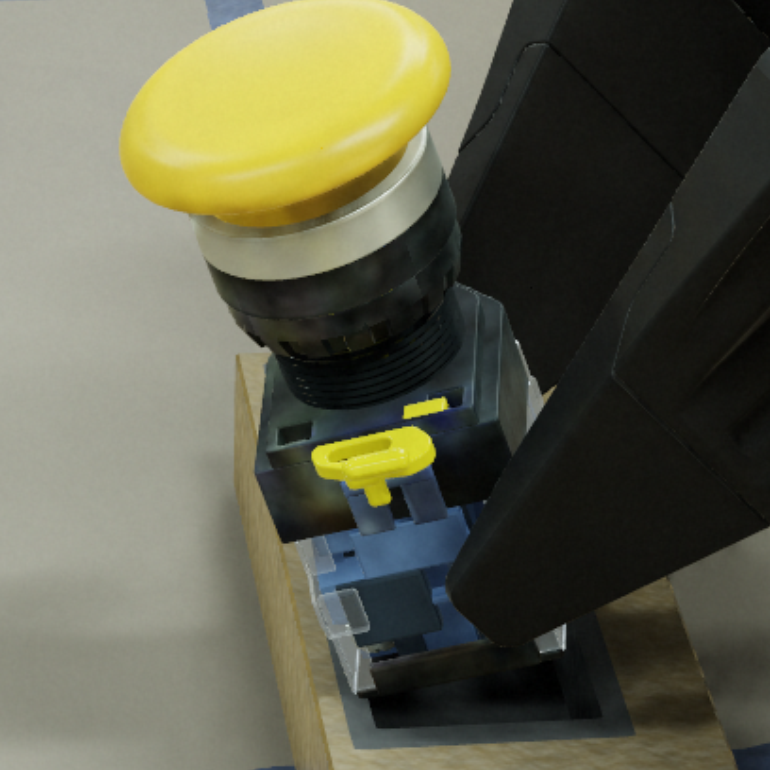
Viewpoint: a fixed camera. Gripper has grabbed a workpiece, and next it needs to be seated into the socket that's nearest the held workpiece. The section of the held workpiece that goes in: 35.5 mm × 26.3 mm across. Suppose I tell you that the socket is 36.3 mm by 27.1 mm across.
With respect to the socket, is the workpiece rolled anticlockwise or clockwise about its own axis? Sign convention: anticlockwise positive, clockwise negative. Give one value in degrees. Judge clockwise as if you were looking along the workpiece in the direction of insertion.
-11
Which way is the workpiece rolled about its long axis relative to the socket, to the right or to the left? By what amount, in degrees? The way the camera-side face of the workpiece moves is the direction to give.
left, 11°
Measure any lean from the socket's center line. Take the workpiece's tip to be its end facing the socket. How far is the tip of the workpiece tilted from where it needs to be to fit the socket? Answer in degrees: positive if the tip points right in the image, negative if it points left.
+18°
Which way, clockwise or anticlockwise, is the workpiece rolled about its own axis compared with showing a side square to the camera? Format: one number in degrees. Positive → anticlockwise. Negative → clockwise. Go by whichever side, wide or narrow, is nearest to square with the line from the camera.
-14
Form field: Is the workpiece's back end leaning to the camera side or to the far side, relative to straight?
The back end leans 7° to the camera side.
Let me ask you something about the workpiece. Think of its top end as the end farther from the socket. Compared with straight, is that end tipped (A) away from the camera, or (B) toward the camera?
B
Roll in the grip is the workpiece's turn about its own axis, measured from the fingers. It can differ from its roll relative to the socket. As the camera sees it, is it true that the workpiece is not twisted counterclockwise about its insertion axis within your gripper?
Yes
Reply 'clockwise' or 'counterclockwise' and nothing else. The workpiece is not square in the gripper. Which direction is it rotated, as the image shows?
clockwise
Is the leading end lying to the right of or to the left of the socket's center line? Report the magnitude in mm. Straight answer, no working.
left, 0.3 mm
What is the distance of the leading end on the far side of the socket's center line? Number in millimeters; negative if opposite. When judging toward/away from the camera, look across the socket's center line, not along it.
0.6
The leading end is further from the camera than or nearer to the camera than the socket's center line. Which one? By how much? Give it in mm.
further, 0.6 mm
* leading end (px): (465, 597)
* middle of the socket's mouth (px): (467, 643)
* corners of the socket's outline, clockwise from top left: (336, 572), (553, 562), (603, 718), (375, 729)
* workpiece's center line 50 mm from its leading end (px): (341, 264)
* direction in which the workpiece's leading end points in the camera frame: [0.30, 0.78, 0.54]
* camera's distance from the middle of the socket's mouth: 58.5 cm
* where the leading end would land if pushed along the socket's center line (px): (464, 640)
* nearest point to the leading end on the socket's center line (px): (468, 600)
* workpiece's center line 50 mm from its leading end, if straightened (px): (480, 225)
